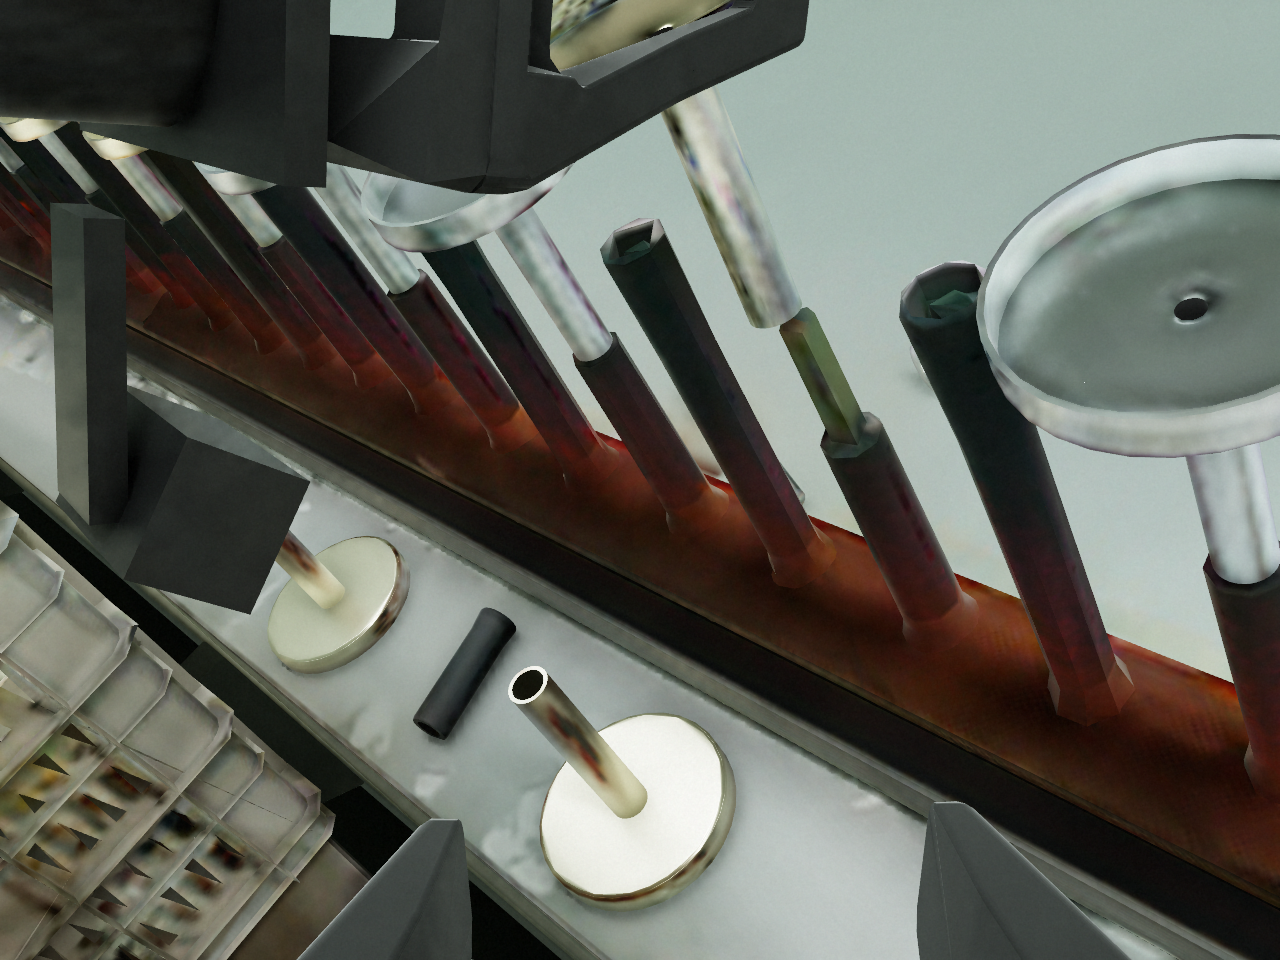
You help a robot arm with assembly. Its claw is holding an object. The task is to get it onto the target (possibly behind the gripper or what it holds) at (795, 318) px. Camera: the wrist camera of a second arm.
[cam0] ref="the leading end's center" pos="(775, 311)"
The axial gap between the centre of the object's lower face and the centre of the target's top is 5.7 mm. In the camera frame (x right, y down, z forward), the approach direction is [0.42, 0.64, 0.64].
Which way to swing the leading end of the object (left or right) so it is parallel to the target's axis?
Right

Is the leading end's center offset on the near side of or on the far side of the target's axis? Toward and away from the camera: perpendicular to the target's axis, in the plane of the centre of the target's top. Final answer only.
Near side

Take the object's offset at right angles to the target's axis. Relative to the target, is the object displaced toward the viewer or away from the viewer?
Toward the viewer

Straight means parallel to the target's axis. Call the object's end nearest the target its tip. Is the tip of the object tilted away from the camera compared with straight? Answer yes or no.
no

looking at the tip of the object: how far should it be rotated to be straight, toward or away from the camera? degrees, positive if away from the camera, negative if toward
+7°

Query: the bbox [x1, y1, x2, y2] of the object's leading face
[749, 295, 802, 328]

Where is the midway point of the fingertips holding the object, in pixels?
(688, 12)

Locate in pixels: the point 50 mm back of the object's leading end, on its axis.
(692, 110)

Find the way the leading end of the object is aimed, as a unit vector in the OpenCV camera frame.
[0.39, 0.74, 0.55]

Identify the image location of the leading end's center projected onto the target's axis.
(786, 300)

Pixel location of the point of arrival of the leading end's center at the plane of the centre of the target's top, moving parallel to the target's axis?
(784, 330)

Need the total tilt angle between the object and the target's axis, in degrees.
8°
